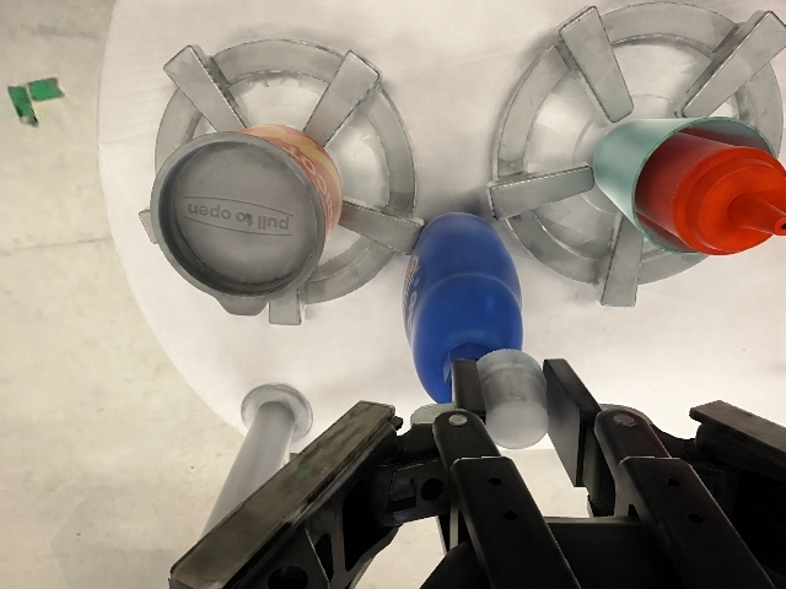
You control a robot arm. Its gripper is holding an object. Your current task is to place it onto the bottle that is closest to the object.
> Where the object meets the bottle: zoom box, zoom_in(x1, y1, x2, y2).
zoom_in(400, 310, 600, 510)
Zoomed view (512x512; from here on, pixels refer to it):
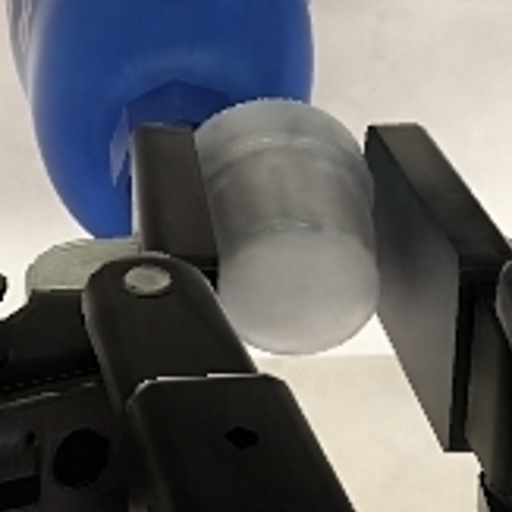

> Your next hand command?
Shift the object 10.4 mm to the left and 1.1 mm away from the viewer. Then push it straight on.
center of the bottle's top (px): (186, 183)
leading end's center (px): (268, 181)
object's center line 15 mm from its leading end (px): (287, 248)
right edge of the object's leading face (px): (365, 162)
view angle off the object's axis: 32.9°
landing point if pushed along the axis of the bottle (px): (263, 161)
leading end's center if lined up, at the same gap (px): (190, 204)
